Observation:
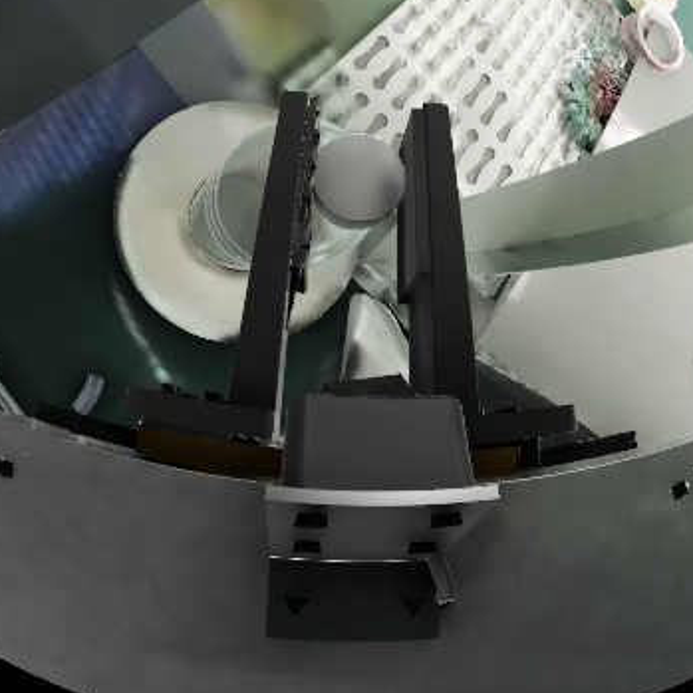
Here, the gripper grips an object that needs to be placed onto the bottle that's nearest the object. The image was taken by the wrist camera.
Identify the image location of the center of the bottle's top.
[356, 164]
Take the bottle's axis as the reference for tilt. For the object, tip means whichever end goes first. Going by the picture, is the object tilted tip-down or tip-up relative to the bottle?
tip-down
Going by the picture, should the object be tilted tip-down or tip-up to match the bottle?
tip-up
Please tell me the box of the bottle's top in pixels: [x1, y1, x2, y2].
[321, 130, 389, 200]
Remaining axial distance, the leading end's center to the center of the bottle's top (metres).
0.007 m
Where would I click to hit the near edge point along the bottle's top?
[325, 178]
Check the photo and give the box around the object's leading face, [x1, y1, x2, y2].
[310, 147, 398, 230]
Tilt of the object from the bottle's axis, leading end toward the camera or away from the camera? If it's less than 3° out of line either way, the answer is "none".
away
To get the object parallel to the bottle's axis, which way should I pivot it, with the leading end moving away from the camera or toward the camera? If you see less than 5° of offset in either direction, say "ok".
toward
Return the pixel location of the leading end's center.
[354, 188]
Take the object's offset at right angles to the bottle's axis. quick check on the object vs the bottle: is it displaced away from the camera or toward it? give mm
toward the camera, 7 mm
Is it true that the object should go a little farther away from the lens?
Yes
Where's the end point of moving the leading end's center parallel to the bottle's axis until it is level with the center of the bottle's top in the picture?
[345, 191]
